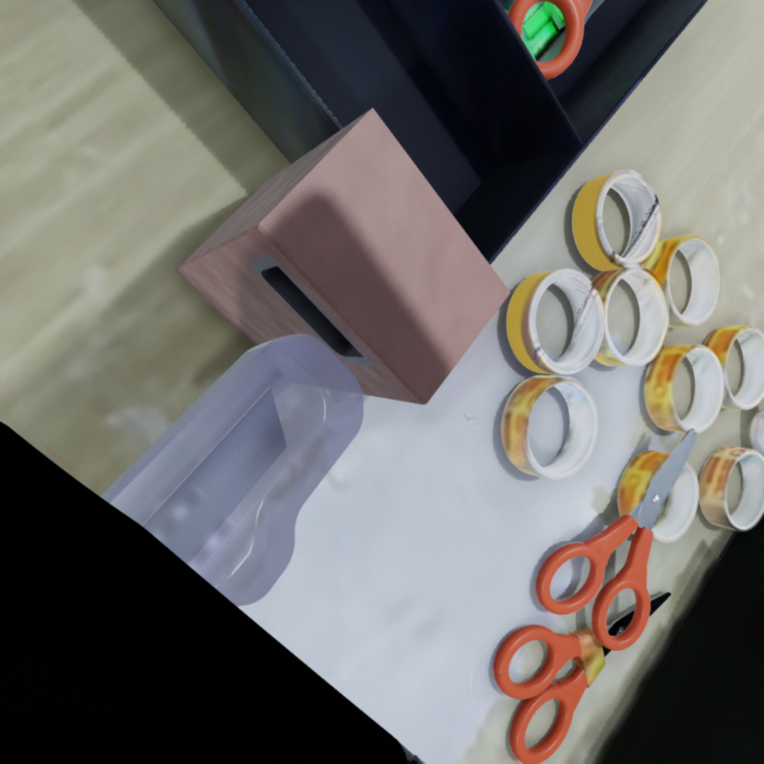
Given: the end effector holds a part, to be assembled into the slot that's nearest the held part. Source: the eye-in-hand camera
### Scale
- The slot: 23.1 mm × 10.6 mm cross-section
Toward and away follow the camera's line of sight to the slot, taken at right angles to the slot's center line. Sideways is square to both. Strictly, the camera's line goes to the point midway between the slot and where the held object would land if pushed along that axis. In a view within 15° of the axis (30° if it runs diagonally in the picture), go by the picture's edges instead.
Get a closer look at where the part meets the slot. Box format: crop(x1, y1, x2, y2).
crop(70, 210, 530, 670)
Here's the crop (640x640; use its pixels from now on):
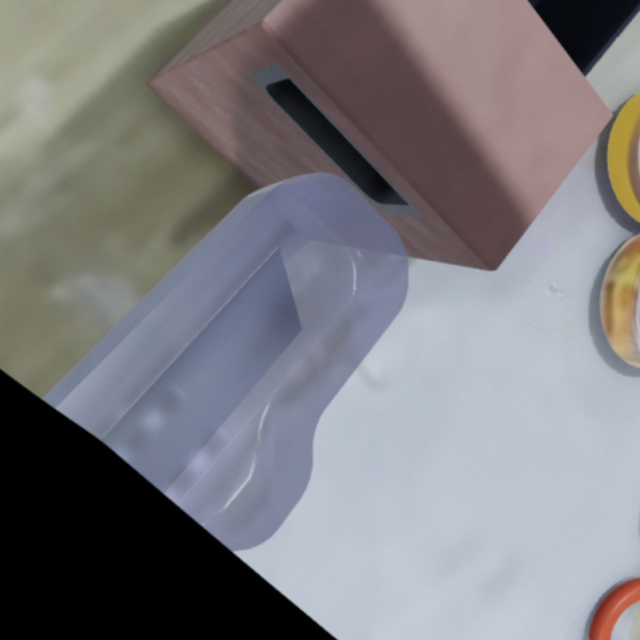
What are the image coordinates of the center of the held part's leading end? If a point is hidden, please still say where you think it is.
(357, 216)
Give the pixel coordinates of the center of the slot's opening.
(335, 146)
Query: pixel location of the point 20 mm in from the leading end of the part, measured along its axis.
(257, 331)
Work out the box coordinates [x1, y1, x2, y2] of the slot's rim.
[261, 78, 409, 205]
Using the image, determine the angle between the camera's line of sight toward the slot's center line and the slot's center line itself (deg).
73
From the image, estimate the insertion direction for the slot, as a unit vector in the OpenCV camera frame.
[0.60, -0.75, 0.29]
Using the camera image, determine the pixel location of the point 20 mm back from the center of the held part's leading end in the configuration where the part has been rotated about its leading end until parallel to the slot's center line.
(254, 339)
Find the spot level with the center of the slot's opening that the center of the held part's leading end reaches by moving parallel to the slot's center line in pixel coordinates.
(389, 178)
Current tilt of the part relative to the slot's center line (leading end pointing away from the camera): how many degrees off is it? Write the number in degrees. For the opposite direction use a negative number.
13
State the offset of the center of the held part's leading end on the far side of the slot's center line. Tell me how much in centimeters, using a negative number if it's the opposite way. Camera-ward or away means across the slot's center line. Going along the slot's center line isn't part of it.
-0.46
